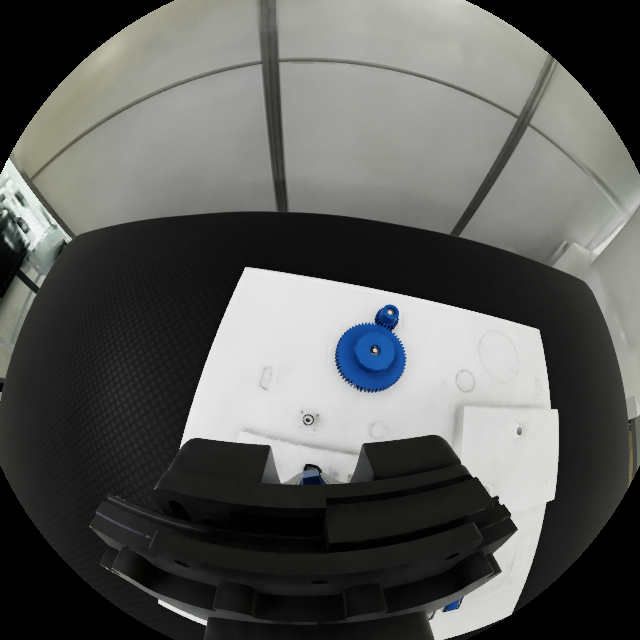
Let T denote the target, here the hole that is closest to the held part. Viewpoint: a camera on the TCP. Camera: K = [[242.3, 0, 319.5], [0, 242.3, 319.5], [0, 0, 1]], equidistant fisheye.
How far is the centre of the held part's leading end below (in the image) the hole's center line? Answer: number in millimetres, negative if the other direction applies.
0.0
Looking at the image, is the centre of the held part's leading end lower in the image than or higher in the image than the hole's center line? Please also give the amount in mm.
0.0 mm
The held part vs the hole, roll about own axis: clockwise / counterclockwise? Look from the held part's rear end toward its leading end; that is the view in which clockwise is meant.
Counterclockwise
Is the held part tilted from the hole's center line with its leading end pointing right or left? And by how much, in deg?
1° left
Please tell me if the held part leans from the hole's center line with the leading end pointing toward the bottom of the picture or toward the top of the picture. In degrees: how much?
7° up
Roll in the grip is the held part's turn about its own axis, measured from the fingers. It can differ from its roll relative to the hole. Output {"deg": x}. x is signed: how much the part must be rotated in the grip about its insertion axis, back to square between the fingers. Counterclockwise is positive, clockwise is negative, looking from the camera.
{"deg": -10}
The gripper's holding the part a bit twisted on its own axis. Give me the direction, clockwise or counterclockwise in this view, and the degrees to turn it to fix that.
Clockwise, 10°
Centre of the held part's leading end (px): [311, 481]
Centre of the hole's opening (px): [311, 479]
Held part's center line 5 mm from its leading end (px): [312, 482]
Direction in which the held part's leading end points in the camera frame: [-0.05, 0.36, 0.93]
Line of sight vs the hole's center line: 9°
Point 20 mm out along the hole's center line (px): [311, 483]
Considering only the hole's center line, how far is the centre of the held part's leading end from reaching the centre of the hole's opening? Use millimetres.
Unclear when looking along the axis: roughly 3 to 23 mm. A look from the side would help.
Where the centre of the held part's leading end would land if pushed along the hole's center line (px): [311, 479]
